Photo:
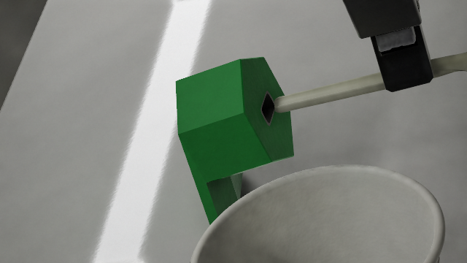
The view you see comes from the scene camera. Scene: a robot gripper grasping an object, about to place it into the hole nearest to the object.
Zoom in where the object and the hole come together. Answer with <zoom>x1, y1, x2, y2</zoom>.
<zoom>250, 60, 370, 180</zoom>
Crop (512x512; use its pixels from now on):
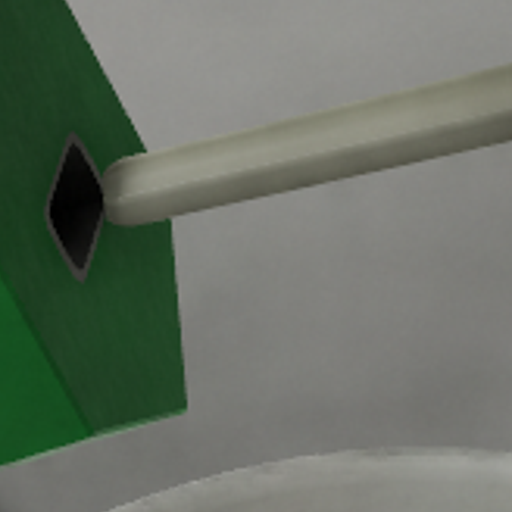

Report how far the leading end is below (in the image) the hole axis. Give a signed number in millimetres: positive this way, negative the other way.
0.0

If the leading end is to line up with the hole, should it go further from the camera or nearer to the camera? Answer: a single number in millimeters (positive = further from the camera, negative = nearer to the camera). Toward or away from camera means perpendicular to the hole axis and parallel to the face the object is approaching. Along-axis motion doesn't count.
+1.6

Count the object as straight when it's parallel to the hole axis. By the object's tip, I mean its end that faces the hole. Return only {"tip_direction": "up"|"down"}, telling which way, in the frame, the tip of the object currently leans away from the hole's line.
{"tip_direction": "up"}

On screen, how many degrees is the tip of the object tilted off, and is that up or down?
4.8°, up

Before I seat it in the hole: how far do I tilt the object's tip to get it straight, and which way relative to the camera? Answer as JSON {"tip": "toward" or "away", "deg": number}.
{"tip": "away", "deg": 14.0}

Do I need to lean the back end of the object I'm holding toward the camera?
Yes.

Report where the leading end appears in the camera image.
[105, 197]

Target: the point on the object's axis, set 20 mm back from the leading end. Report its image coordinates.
[286, 154]

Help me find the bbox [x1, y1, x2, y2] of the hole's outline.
[50, 143, 103, 270]

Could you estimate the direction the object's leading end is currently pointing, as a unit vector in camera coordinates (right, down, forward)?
[-0.96, 0.23, 0.16]

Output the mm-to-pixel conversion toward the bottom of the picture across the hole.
9.3

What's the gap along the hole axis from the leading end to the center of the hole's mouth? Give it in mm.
4.1 mm

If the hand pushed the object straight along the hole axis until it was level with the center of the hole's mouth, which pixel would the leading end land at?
[71, 208]
